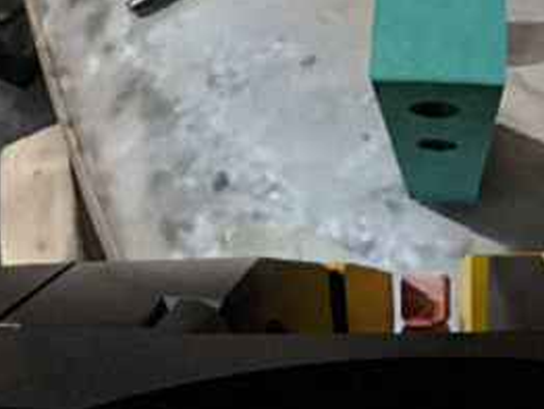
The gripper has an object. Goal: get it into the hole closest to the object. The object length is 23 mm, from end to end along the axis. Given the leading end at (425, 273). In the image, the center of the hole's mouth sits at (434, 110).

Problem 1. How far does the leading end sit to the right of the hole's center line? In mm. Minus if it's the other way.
-0.1
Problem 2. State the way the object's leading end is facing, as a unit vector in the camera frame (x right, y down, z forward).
[-0.02, -1.00, -0.08]
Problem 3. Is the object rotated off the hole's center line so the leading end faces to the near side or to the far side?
Near side
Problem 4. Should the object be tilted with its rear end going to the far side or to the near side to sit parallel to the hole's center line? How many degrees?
Near side, 6 deg
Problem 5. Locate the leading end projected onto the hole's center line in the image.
(425, 274)
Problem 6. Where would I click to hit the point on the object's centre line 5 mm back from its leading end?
(425, 303)
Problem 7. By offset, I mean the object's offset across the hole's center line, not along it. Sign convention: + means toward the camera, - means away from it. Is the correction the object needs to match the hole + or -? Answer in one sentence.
The correction is -.
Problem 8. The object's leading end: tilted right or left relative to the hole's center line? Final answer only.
Left
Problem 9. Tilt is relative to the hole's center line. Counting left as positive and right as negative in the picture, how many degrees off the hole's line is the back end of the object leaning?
-4°
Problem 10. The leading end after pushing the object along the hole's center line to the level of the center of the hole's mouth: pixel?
(433, 106)
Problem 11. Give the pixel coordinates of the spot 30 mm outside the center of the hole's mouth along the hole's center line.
(425, 282)
